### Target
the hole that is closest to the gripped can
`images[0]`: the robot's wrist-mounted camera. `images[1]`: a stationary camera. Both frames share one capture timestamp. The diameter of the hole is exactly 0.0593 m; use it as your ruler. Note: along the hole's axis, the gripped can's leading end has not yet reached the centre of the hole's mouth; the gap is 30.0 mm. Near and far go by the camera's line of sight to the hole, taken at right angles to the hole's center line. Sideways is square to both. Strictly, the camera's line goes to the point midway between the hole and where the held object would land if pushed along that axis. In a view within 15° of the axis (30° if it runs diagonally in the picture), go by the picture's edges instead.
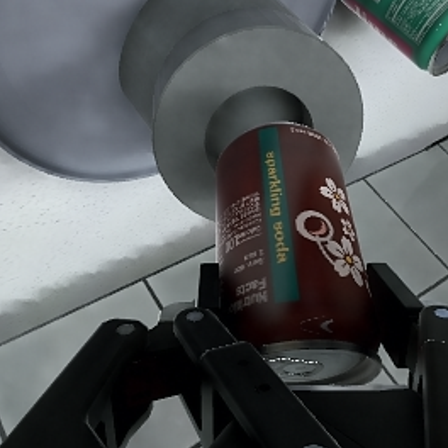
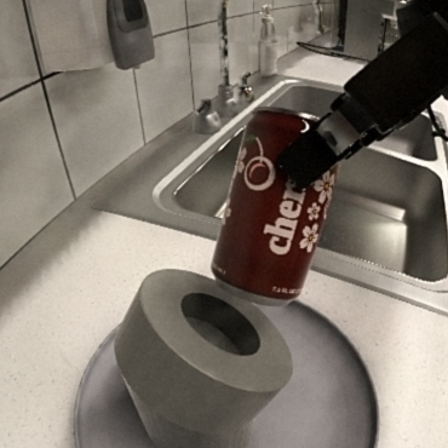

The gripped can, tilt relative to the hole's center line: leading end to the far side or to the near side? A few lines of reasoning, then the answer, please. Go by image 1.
Leading end at [275, 159]
50 mm back along its center line: [284, 245]
If it were straight, that would be at [301, 218]
The difference has a component of 21.7 px to the far side
At about 1.92 px/mm, that's 21.7 / 1.92 = 11.3 mm
Its back end leans asin(11.3 / 50) = 13° that way, so its leading end points to the near side
=> near side
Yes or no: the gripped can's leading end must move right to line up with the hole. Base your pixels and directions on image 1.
no
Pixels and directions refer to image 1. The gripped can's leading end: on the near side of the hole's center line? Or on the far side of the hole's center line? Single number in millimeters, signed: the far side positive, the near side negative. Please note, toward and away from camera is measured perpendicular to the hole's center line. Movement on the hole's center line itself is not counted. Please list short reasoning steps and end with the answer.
Image 1: leading end at [275, 159], hole at [259, 141]
Image 2: leading end at [252, 291], hole at [221, 322]
Let g be the gap along the axis, d the offset away from image 1's camera, and s the offset to the right in image 1
s ≈ 3.7 mm
In image 1 it looks 10.7 mm out along the axis: 0.46 g + 0.89 d - 0.01 s = 10.7
In image 2 it looks 25.8 mm out along the axis: 0.89 g - 0.2 d - 0.42 s = 25.8
Solving: g = 30.0 mm, d = -3.4 mm
=> -3.4
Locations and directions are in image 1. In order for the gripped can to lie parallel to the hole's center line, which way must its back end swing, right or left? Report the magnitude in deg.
right, 12°
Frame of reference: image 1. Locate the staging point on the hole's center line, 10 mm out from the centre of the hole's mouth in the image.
[262, 149]
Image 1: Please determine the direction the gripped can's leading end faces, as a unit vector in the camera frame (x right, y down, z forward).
[-0.01, -0.82, 0.58]
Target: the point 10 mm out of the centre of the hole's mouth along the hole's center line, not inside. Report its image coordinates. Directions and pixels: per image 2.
[229, 310]
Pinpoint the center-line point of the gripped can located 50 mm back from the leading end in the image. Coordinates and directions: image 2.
[275, 211]
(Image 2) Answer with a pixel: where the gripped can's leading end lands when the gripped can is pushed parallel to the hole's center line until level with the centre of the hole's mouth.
[227, 327]
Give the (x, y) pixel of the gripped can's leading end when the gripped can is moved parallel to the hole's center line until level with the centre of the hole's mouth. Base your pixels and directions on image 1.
[263, 132]
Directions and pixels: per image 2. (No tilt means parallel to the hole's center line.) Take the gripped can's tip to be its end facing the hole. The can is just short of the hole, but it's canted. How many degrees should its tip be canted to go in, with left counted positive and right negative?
+17°
